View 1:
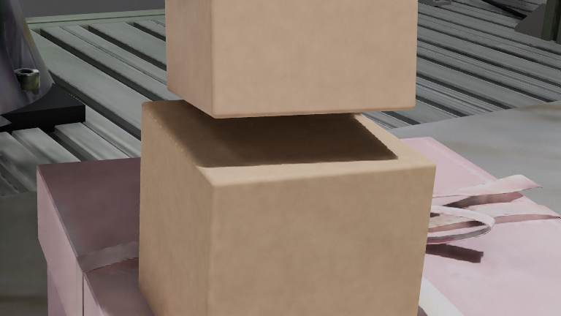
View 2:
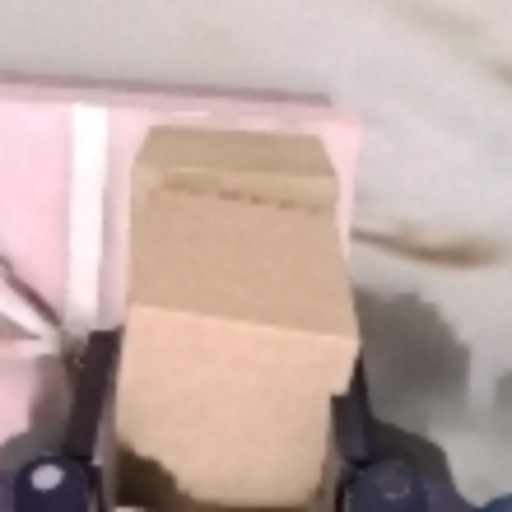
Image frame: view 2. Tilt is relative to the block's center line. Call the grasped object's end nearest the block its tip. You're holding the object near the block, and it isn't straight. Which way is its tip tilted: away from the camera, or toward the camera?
toward
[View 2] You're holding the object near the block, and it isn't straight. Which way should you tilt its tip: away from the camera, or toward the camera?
away
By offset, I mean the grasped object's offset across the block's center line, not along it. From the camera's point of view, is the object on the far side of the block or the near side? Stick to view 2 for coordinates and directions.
The far side
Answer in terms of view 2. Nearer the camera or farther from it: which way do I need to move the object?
Nearer the camera.
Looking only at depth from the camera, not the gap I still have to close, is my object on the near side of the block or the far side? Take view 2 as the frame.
It's on the far side.
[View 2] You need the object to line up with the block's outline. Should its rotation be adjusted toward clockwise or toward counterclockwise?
It should be adjusted toward counterclockwise.
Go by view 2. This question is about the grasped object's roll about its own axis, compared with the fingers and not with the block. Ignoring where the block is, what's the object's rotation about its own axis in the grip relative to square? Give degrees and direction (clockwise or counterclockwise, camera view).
9.5° clockwise
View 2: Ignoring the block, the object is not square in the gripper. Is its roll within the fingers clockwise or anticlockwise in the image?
Clockwise
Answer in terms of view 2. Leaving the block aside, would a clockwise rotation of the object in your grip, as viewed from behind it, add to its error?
Yes
